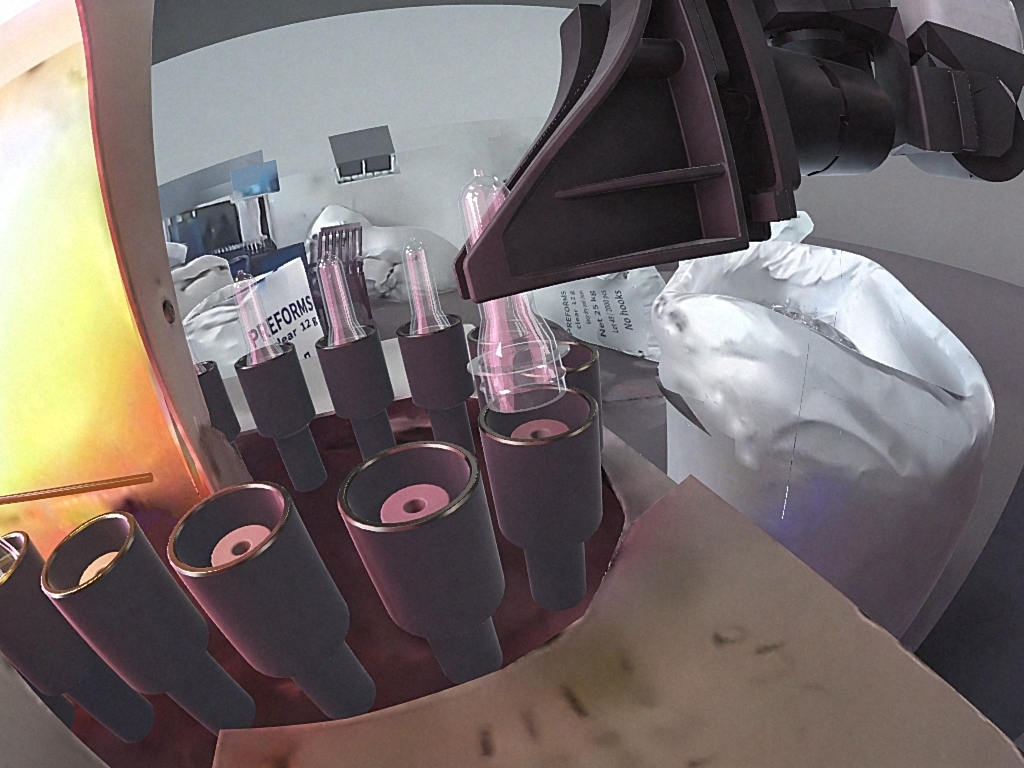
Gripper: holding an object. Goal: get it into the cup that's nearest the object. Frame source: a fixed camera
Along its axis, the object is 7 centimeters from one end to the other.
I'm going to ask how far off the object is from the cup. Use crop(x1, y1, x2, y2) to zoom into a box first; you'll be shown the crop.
crop(310, 70, 760, 520)
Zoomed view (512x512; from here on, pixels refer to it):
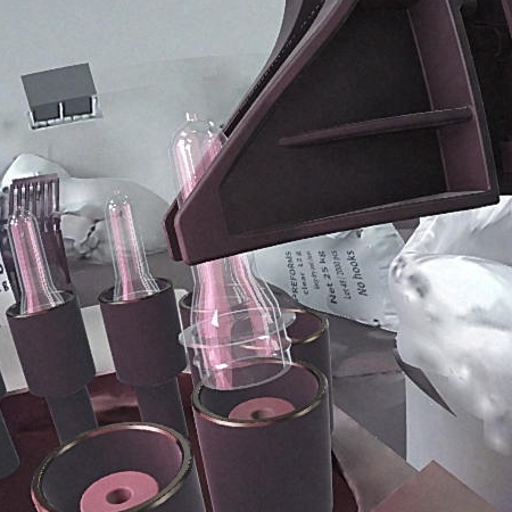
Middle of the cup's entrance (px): (258, 386)
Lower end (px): (246, 371)
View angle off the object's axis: 71°
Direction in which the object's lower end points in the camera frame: [0.20, 0.93, 0.30]
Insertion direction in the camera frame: [0.14, 0.90, 0.41]
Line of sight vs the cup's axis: 62°
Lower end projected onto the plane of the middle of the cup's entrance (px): (249, 391)
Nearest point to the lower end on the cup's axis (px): (256, 366)
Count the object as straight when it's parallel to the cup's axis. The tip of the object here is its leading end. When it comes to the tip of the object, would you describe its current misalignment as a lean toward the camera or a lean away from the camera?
Toward
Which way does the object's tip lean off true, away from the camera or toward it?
Toward
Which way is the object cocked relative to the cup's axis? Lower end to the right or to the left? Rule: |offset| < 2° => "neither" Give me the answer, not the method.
Right
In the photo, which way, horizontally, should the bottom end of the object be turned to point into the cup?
Left
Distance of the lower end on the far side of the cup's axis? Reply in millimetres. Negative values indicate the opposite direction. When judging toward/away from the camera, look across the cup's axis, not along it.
-2.2
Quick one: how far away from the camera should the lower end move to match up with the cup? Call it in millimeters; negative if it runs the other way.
+2.2
